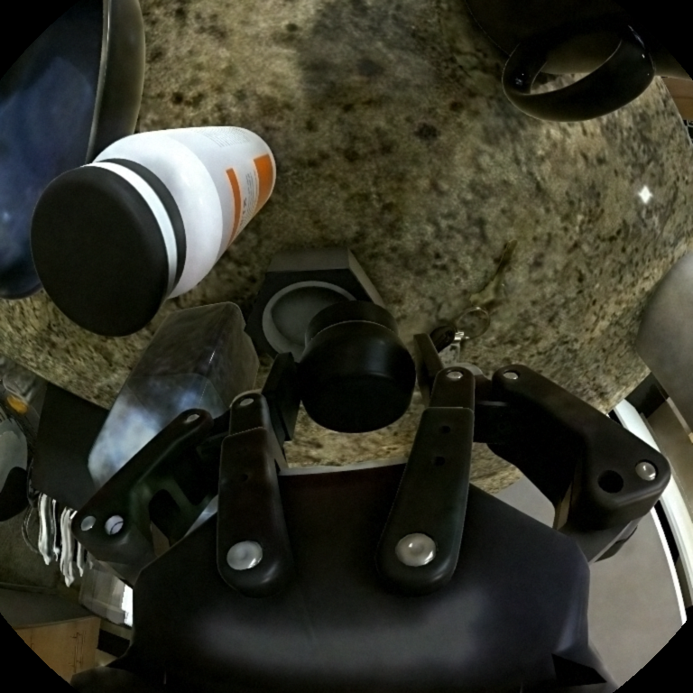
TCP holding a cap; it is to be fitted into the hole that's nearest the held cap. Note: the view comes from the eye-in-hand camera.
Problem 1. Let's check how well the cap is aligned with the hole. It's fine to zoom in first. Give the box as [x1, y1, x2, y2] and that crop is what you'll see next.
[230, 230, 500, 500]
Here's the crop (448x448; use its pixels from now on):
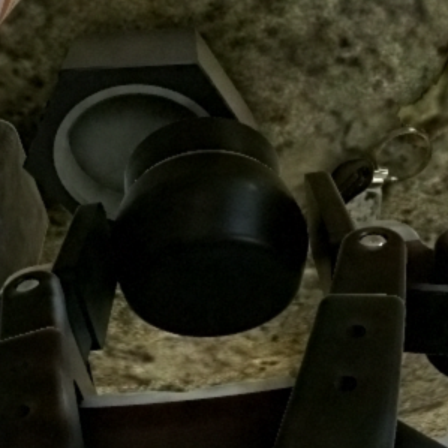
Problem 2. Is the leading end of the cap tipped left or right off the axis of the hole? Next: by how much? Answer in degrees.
Left, 1°
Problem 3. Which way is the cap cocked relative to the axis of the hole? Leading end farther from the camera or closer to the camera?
Closer
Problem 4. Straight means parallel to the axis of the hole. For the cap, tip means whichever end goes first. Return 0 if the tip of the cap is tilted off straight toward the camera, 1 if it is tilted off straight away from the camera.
0
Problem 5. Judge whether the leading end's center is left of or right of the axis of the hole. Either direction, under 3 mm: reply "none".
Right
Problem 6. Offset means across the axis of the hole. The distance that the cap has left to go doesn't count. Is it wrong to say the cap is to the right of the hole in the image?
No
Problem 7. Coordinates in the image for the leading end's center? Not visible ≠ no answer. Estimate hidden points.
(203, 180)
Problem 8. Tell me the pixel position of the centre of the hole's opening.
(139, 161)
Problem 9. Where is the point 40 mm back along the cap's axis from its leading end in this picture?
(213, 289)
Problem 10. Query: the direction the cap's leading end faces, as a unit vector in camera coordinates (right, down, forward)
[-0.05, -0.69, 0.72]
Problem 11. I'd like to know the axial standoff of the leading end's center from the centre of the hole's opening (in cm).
0.84 cm
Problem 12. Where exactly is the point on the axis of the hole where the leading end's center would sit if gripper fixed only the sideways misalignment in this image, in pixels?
(137, 178)
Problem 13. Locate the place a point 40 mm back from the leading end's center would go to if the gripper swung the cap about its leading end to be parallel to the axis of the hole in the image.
(211, 283)
